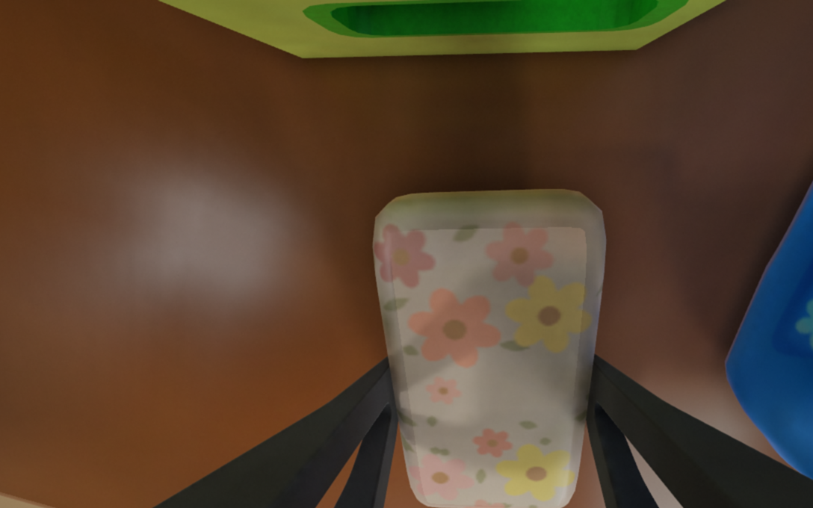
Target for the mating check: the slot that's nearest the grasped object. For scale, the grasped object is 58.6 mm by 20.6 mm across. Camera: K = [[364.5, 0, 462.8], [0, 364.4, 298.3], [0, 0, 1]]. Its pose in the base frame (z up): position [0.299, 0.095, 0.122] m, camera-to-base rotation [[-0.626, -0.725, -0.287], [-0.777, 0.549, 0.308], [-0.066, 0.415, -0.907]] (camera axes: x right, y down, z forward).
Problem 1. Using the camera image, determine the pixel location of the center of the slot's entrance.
x=490, y=19

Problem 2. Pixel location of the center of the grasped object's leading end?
x=485, y=193

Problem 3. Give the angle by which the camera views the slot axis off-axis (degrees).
77

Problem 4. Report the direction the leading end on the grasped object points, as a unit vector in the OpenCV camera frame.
[-0.05, -0.90, -0.43]

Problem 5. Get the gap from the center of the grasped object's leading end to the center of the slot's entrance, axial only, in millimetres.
33.7

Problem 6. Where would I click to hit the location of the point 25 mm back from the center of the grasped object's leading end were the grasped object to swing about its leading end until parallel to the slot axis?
x=484, y=287

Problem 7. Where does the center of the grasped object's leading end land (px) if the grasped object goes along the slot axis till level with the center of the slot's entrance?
x=487, y=25

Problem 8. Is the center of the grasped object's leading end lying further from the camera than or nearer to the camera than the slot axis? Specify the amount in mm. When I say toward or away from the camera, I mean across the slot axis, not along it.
4.9 mm further

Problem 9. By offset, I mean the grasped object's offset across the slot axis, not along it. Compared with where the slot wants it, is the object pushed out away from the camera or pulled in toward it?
Pushed out

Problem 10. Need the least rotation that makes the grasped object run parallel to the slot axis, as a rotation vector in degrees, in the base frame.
[1, 1, -2]

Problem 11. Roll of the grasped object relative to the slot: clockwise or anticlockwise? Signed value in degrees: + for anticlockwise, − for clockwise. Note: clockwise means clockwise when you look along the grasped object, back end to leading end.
-1

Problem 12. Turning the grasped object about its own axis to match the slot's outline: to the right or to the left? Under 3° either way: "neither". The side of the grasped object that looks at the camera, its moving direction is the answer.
neither

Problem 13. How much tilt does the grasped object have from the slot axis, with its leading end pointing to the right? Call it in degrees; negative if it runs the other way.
-2

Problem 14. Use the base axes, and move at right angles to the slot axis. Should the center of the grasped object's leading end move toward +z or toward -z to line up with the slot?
+z

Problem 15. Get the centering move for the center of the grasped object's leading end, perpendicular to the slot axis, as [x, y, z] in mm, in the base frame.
[-0.3, -0.4, 4.9]

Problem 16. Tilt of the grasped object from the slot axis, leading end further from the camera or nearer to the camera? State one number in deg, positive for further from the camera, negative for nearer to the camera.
-1
